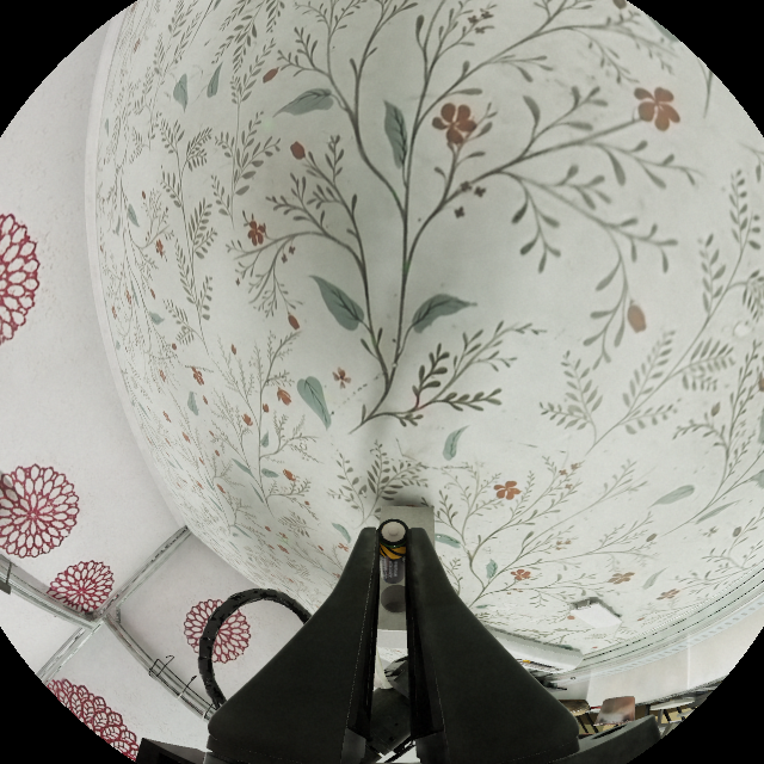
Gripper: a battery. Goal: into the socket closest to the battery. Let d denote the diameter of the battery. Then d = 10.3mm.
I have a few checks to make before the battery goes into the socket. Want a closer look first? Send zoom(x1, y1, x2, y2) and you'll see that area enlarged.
zoom(330, 500, 480, 650)
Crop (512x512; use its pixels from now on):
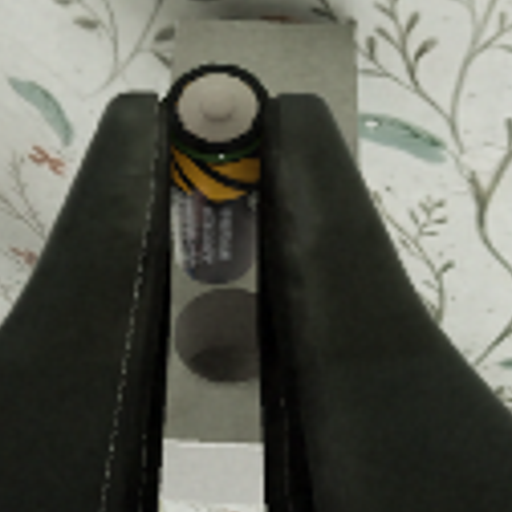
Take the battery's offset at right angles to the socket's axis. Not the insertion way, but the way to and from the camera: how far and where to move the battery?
4 mm closer to the camera
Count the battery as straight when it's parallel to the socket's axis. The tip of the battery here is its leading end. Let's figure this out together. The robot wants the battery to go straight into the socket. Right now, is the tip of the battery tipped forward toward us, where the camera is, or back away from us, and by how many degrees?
Back away from us, 6 degrees.
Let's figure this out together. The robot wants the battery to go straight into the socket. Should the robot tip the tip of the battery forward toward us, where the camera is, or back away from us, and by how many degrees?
Forward toward us, 6 degrees.
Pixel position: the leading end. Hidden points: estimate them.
(216, 250)
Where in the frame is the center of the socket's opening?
(229, 334)
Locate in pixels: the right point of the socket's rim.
(284, 336)
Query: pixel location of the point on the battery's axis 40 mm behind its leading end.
(217, 121)
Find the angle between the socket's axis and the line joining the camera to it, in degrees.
20°
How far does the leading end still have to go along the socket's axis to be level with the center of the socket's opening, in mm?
22 mm
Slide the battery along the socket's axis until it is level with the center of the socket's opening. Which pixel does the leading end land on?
(214, 310)
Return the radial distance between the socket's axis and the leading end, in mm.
4 mm
